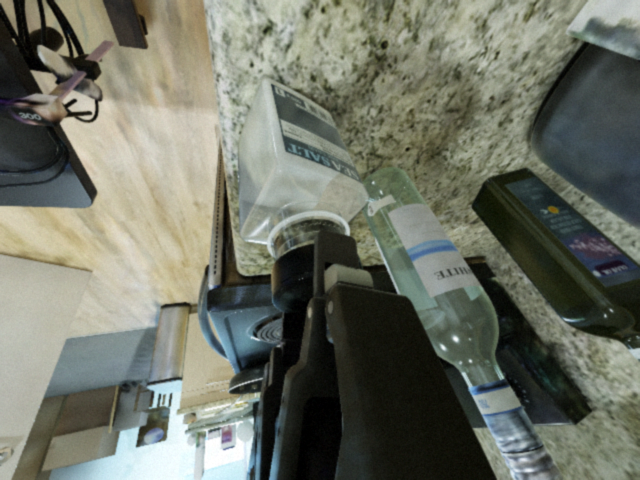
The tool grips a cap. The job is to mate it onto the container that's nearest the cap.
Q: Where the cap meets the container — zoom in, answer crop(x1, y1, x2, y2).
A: crop(240, 170, 390, 320)
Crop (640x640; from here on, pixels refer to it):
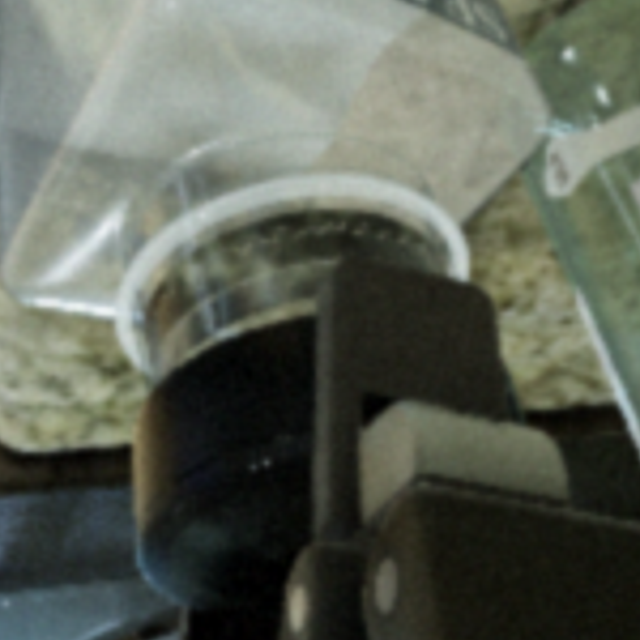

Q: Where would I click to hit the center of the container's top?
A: (317, 390)

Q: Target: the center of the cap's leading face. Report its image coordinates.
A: (326, 421)

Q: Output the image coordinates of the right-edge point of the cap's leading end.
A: (511, 388)

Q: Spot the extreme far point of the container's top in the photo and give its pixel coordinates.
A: (334, 463)

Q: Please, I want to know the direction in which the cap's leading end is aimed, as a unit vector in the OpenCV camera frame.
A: [-0.14, -0.79, 0.60]

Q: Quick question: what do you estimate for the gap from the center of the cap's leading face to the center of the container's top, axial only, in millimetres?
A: 5.3 mm

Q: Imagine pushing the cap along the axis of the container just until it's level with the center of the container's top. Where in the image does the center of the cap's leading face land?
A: (318, 391)

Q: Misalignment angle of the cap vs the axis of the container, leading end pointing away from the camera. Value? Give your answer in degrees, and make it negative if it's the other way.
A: 1

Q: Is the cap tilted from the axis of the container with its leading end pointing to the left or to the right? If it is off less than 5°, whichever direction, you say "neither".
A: neither

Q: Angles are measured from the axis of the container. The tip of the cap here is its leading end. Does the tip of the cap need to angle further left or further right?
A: Further left
